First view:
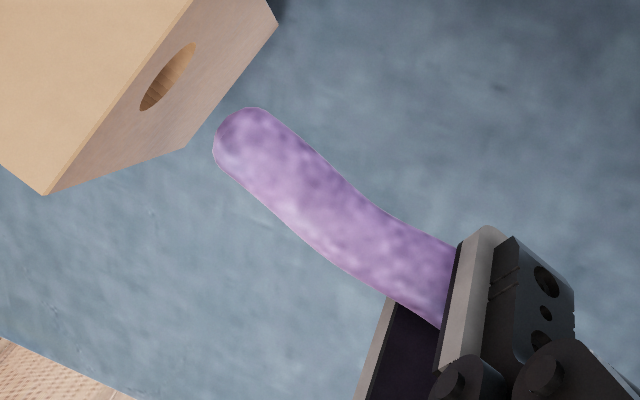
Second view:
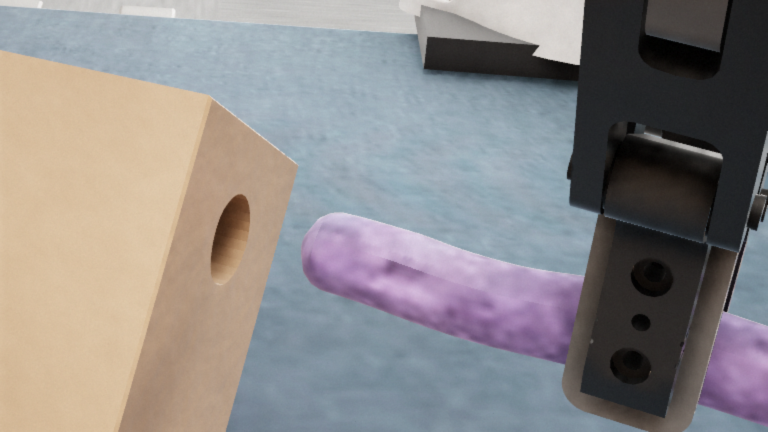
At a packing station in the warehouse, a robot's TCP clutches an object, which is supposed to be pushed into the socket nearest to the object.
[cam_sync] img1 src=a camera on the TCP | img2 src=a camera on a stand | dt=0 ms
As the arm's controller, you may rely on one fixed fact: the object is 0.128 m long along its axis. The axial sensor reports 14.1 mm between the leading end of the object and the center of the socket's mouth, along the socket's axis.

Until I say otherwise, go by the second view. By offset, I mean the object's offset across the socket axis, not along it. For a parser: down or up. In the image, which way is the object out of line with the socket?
up

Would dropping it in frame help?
Yes

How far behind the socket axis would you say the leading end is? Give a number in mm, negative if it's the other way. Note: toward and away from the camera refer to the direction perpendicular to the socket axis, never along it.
0.5

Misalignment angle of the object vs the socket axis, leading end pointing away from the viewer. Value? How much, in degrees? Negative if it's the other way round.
2

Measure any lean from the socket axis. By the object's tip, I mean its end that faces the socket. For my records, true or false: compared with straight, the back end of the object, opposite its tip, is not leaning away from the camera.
True

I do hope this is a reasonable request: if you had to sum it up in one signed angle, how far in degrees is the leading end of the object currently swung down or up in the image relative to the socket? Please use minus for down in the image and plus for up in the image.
+4°

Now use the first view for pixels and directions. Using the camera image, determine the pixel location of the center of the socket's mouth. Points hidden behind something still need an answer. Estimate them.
(168, 77)

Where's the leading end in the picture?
(222, 121)

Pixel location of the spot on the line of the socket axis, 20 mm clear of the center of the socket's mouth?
(247, 140)

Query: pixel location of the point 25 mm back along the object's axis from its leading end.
(318, 201)

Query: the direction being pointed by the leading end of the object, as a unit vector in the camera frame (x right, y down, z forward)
[-0.76, -0.63, -0.18]

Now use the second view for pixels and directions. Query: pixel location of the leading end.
(306, 242)

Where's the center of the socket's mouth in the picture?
(230, 240)

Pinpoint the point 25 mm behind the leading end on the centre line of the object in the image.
(433, 282)

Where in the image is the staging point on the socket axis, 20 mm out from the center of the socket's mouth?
(332, 264)

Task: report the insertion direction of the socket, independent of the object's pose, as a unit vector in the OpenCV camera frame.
[-0.94, -0.22, 0.26]

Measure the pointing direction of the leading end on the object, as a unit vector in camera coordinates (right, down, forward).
[-0.91, -0.28, 0.29]

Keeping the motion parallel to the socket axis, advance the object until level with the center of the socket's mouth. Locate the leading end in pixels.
(235, 225)

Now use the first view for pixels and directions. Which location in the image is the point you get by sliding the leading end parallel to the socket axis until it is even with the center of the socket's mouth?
(165, 75)
